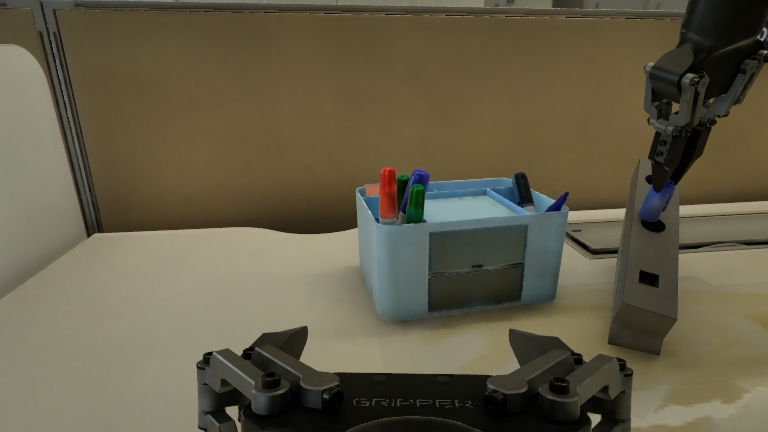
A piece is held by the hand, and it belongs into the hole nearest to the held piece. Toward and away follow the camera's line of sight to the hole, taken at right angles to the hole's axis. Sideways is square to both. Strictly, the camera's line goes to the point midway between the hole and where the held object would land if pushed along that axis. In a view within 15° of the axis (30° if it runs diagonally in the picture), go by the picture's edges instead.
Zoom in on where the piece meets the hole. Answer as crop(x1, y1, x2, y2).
crop(600, 160, 700, 260)
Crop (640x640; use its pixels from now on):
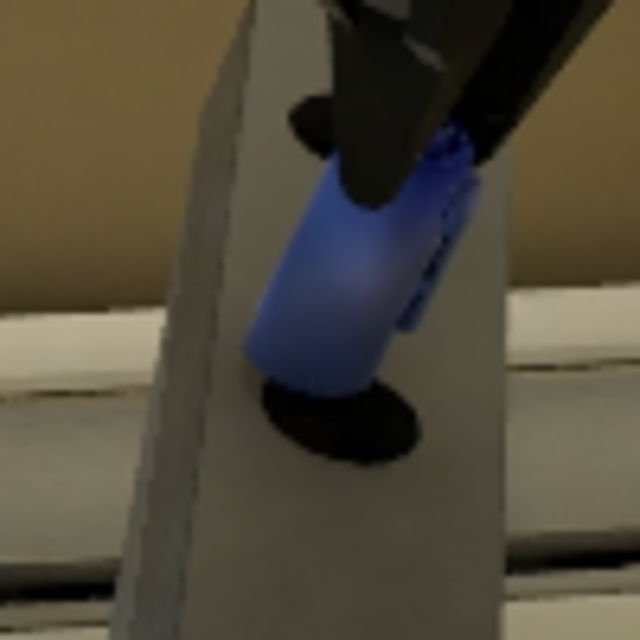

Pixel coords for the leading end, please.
[307, 358]

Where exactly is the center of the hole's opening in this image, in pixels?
[339, 412]

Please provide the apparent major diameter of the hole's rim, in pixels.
168 px

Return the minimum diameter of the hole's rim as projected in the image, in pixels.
92 px

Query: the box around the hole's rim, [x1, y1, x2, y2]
[260, 362, 420, 464]

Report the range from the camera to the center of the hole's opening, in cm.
49.3 cm

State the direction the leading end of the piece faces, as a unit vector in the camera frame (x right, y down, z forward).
[0.05, 0.73, 0.68]

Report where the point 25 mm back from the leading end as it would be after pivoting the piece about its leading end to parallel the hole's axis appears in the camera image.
[368, 235]

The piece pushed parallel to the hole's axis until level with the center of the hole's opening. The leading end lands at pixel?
[301, 370]

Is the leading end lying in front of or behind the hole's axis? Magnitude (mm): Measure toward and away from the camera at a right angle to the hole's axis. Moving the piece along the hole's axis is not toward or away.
behind, 6.4 mm

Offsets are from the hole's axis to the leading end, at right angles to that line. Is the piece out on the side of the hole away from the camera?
Yes

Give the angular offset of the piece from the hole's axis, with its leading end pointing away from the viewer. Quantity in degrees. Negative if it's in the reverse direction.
-1

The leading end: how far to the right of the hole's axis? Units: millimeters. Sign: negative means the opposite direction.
-7.1

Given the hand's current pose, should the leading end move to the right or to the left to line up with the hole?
right
